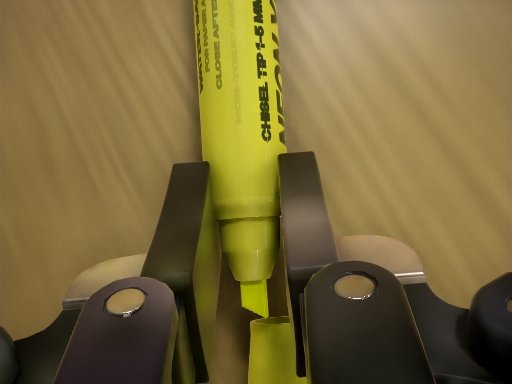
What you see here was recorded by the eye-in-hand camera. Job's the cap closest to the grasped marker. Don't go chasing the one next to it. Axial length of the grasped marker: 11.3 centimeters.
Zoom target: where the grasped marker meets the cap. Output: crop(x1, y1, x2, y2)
crop(180, 144, 420, 384)
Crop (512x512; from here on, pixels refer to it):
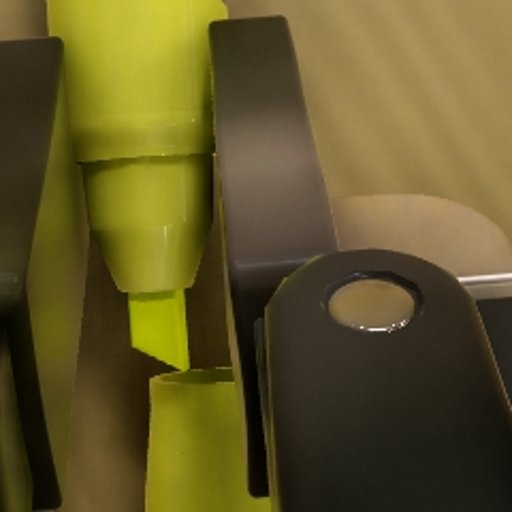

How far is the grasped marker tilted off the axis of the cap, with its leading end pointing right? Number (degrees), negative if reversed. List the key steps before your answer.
Leading end at (171, 370)
30 mm back along its center line: (149, 47)
If it were straight, that would be at (153, 49)
The difference has a component of 3.0 px left
At about 10.57 px/mm, that's 3.0 / 10.57 = 0.3 mm
Its back end leans asin(0.3 / 30) = 1° that way, so its leading end points right
Final answer: 1

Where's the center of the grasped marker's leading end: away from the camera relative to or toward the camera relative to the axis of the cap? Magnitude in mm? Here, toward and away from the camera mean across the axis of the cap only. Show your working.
Leading end at (171, 370), cap at (223, 375)
Gap along the axis ≈ 1.7 mm
Pushed straight in, it lands at (172, 389)
Its miss has a component of 11.4 px toward the camera
Scale that way ≈ 1.18 px/mm
Offset = 11.4 / 1.18 = 9.7 mm
Final answer: toward, 9.7 mm

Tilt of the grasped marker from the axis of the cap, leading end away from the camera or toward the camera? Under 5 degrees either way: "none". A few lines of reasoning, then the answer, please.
Leading end at (171, 370)
30 mm back along its center line: (149, 47)
If it were straight, that would be at (153, 49)
The difference has a component of 2.6 px toward the camera
At about 1.84 px/mm, that's 2.6 / 1.84 = 1.4 mm
Its back end leans asin(1.4 / 30) = 3° that way, so its leading end points away from the camera
Final answer: none

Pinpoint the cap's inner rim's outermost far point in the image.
(221, 368)

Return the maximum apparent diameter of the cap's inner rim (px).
130 px

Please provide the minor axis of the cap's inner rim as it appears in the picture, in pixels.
14 px

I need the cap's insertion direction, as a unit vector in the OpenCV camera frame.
[0.06, 0.99, -0.13]

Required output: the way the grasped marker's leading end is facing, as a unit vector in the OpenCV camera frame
[0.07, 0.99, -0.08]

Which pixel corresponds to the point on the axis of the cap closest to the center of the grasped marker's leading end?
(222, 357)
